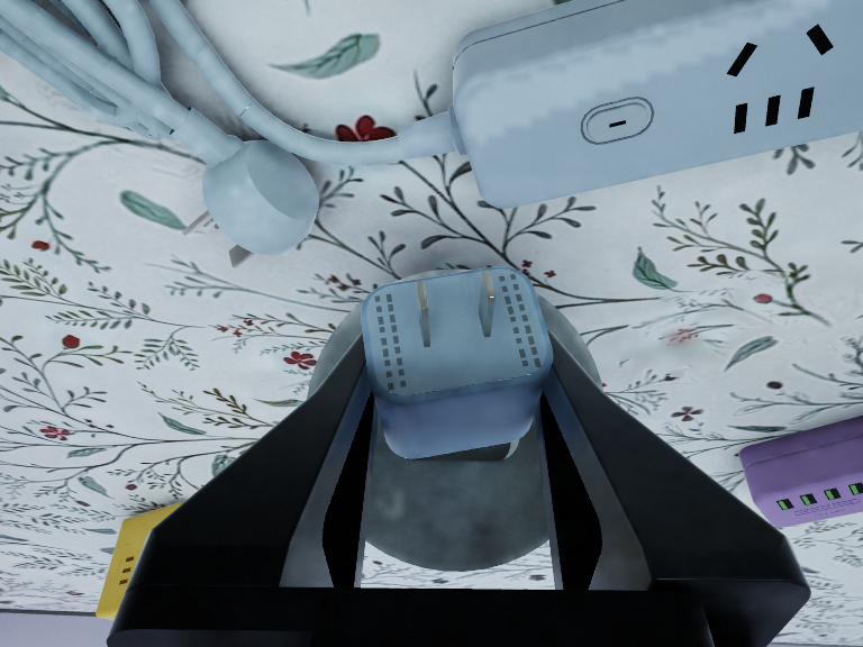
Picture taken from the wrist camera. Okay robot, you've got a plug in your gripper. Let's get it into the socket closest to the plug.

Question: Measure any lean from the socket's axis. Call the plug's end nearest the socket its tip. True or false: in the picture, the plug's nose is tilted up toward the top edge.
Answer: False
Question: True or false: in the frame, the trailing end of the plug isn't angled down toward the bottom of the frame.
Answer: True
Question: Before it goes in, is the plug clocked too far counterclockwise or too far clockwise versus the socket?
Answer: counterclockwise
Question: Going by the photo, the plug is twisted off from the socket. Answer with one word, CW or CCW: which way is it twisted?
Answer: CCW
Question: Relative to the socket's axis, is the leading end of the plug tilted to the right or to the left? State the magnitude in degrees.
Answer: left, 1°
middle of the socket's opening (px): (454, 410)
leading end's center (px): (453, 399)
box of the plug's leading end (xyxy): [374, 340, 537, 465]
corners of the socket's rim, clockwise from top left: (392, 362), (517, 363), (520, 461), (389, 459)
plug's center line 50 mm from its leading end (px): (455, 301)
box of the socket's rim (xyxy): [389, 362, 520, 461]
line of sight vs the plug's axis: 22°
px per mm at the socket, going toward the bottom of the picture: 3.3
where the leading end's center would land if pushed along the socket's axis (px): (453, 411)
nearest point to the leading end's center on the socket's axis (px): (454, 398)
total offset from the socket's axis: 0.4 mm
